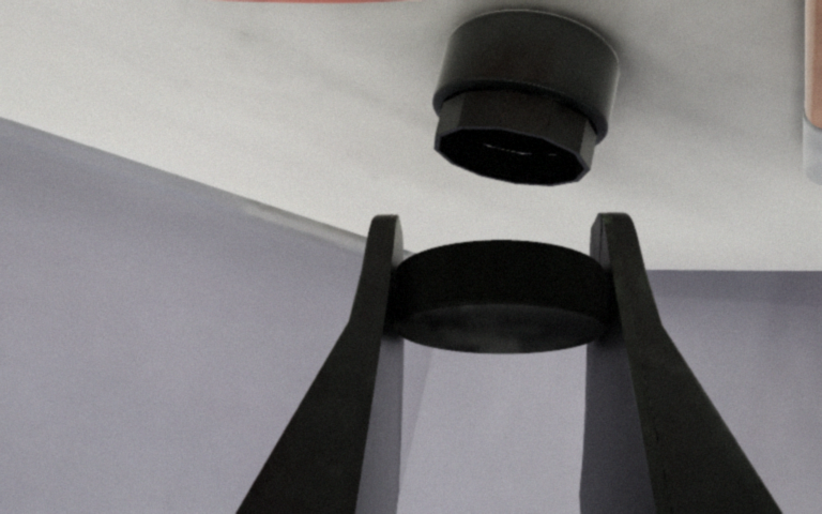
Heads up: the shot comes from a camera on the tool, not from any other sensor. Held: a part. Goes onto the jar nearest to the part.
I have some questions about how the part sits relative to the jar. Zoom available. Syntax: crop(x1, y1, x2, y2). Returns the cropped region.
crop(310, 50, 690, 430)
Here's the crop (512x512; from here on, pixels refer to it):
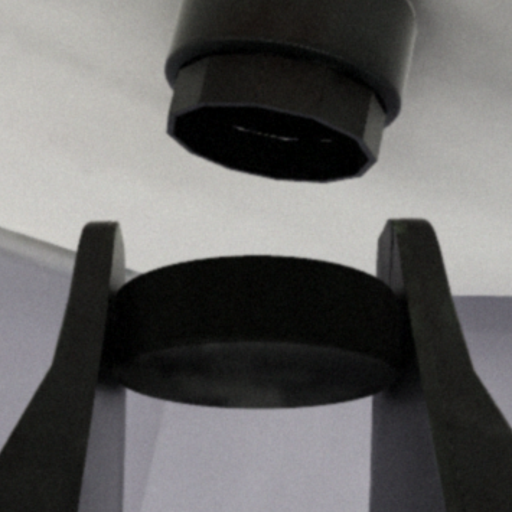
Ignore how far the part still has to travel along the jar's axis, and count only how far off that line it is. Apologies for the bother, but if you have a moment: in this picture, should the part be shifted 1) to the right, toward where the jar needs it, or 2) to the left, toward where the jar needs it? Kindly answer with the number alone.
2
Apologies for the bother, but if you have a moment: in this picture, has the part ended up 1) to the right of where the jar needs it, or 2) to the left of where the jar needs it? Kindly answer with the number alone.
1
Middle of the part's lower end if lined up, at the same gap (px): (231, 312)
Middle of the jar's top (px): (267, 146)
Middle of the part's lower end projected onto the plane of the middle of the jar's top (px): (290, 123)
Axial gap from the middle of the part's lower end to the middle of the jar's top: 34 mm
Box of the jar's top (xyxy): [166, 102, 374, 182]
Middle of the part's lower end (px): (251, 306)
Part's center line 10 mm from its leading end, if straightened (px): (239, 363)
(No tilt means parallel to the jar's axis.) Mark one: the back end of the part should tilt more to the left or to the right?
left
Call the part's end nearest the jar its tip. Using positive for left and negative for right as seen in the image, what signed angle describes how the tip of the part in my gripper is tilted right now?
12°
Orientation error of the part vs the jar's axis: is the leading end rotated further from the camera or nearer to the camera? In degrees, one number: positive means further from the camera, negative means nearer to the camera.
11
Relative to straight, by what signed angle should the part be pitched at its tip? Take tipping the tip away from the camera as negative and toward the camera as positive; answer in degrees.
+11°
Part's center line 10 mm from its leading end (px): (251, 362)
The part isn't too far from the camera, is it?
No, it isn't.
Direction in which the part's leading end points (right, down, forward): [0.04, -0.93, 0.35]
